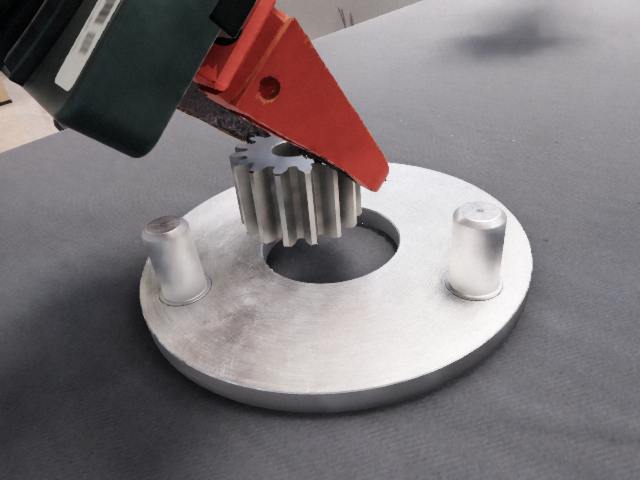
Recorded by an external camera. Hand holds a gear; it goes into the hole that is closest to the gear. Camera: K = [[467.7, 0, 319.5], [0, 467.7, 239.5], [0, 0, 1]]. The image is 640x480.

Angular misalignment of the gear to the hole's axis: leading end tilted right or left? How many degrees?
Left, 1.7°
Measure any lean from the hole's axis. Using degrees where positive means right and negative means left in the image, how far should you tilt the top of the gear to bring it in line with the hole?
-1.7°
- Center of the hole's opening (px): (329, 239)
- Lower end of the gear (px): (301, 215)
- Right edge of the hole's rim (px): (398, 230)
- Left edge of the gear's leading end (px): (242, 221)
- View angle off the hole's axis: 56.8°
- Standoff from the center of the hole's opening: 11 mm
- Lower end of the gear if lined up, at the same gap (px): (326, 213)
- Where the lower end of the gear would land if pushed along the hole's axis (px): (305, 241)
